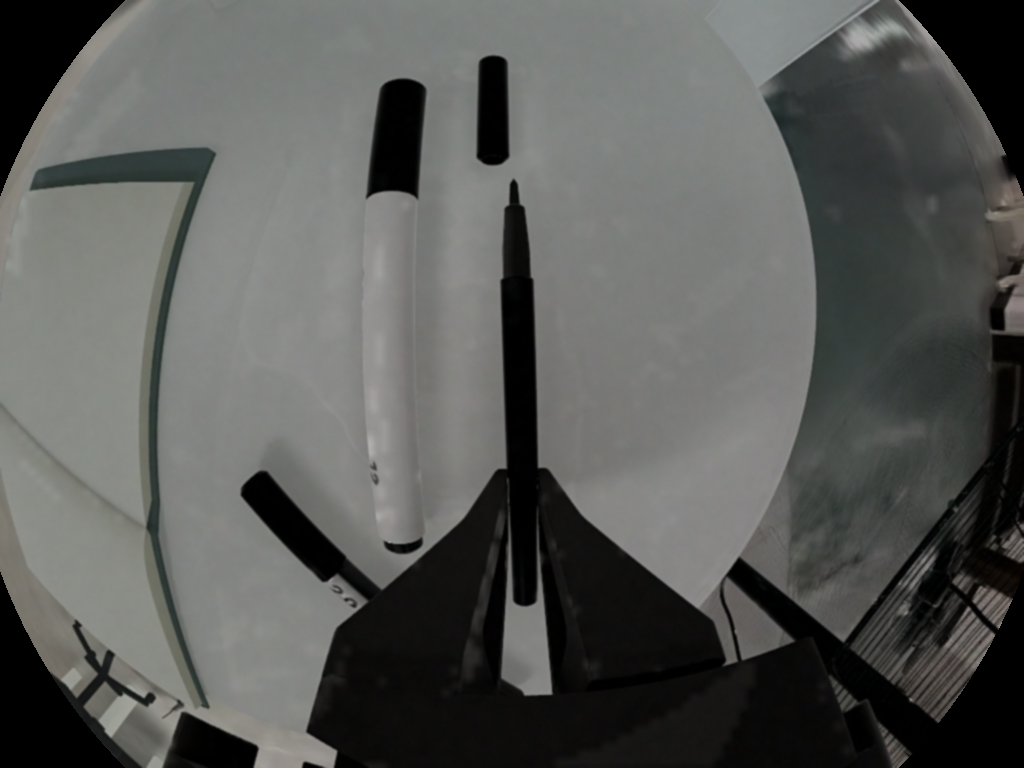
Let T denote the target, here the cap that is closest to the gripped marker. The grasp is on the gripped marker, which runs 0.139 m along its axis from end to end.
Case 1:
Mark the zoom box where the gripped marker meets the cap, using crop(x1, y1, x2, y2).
crop(430, 130, 580, 280)
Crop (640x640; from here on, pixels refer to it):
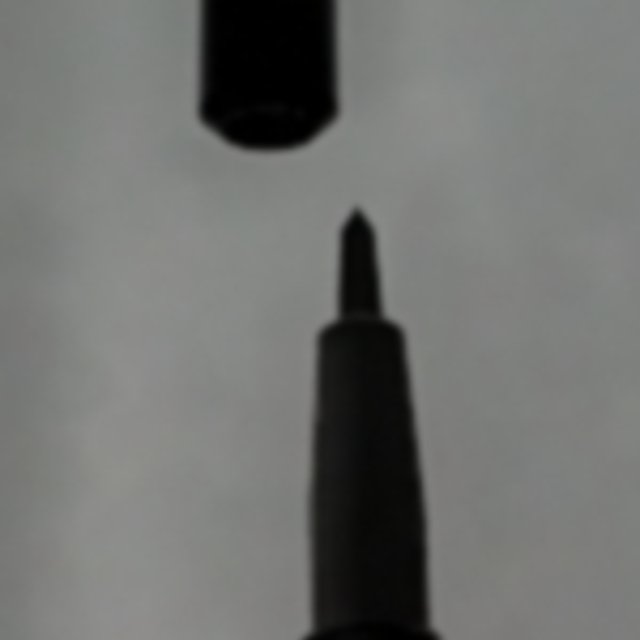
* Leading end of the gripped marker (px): (356, 205)
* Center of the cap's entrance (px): (268, 130)
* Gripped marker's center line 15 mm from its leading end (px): (363, 401)
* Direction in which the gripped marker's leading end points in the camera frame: [-0.03, -0.99, -0.12]
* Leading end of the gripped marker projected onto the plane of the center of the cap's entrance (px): (355, 123)
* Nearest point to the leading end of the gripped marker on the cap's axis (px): (268, 212)

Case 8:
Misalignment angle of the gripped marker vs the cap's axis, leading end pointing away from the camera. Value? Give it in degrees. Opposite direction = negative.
-1

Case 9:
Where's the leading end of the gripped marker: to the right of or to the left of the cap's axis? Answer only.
Right
